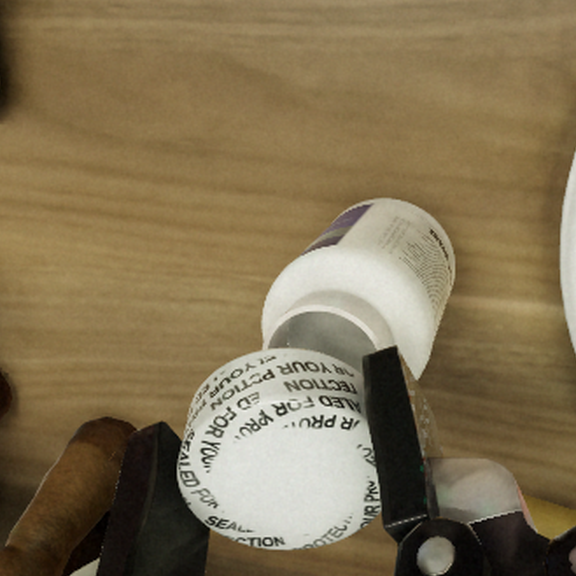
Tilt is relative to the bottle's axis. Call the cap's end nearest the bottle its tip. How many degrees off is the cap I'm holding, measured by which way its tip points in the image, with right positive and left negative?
-17°
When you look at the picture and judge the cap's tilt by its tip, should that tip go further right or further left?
The tip should go further right.
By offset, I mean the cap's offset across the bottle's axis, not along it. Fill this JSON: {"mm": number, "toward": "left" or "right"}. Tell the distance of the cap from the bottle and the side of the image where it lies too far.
{"mm": 1.3, "toward": "right"}
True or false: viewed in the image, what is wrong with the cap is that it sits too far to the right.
True
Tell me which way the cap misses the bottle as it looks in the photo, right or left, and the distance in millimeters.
Right, 1.3 millimeters
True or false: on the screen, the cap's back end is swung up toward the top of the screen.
False
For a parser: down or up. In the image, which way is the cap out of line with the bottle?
up
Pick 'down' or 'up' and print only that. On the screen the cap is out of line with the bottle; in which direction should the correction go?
down
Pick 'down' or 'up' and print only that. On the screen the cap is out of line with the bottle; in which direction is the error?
up
